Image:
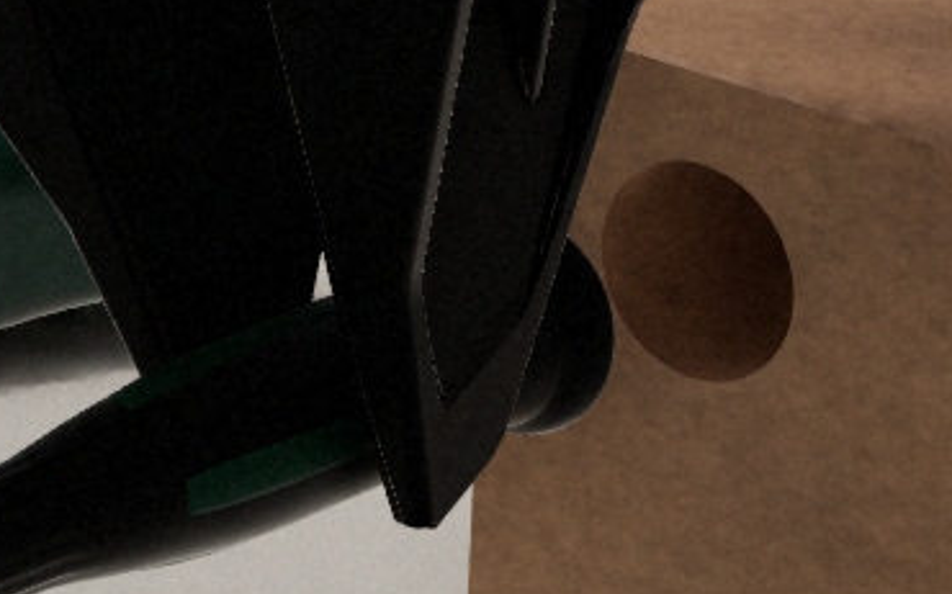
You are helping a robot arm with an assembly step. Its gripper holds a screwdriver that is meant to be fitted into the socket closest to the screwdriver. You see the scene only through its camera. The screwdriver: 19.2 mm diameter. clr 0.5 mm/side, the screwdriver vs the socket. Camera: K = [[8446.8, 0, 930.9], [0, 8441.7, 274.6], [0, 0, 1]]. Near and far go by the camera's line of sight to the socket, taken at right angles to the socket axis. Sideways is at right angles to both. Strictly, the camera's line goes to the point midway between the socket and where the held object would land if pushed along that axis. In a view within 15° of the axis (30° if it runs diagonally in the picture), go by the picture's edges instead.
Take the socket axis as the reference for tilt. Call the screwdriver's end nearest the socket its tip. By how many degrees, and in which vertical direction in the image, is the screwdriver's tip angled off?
3° down
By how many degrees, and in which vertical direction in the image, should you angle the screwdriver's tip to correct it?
3° up
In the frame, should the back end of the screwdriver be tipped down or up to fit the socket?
down
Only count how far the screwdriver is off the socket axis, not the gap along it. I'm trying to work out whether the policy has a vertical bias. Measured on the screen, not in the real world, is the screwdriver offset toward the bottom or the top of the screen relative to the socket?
Top
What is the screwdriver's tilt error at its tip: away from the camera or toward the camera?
The tip is off by 3° away from the camera.
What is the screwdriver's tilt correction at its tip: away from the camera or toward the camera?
The tip needs 3° toward the camera.
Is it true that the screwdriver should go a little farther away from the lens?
Yes
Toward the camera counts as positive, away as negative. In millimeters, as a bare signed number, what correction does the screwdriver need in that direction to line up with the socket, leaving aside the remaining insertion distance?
-5
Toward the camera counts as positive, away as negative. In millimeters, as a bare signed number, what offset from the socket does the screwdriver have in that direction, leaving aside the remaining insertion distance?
5
